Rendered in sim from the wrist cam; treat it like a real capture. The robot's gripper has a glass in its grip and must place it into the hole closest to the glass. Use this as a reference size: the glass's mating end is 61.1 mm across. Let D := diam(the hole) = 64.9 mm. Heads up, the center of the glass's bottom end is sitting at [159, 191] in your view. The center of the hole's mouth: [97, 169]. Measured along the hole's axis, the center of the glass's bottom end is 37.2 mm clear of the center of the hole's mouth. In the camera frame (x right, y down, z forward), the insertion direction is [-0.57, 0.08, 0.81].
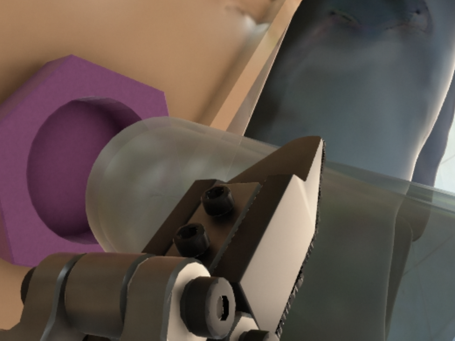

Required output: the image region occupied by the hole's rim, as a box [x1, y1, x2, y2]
[27, 96, 157, 244]
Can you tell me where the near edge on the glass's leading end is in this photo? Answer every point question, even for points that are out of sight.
[87, 181]
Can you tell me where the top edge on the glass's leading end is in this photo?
[174, 116]
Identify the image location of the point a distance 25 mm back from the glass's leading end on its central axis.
[188, 212]
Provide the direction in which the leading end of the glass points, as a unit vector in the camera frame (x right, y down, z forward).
[-0.40, -0.10, 0.91]
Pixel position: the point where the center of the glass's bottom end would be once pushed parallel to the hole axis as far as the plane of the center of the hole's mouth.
[112, 185]
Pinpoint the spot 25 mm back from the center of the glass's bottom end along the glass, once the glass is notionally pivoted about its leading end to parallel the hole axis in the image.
[200, 197]
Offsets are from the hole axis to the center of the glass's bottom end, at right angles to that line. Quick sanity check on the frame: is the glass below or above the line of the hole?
Below
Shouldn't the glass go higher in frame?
Yes
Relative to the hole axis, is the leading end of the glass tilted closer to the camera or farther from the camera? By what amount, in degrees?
9° farther
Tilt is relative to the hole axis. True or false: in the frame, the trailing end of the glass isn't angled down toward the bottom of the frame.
False
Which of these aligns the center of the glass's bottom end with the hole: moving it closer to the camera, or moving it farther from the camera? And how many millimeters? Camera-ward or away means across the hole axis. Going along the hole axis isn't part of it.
8.6 mm closer
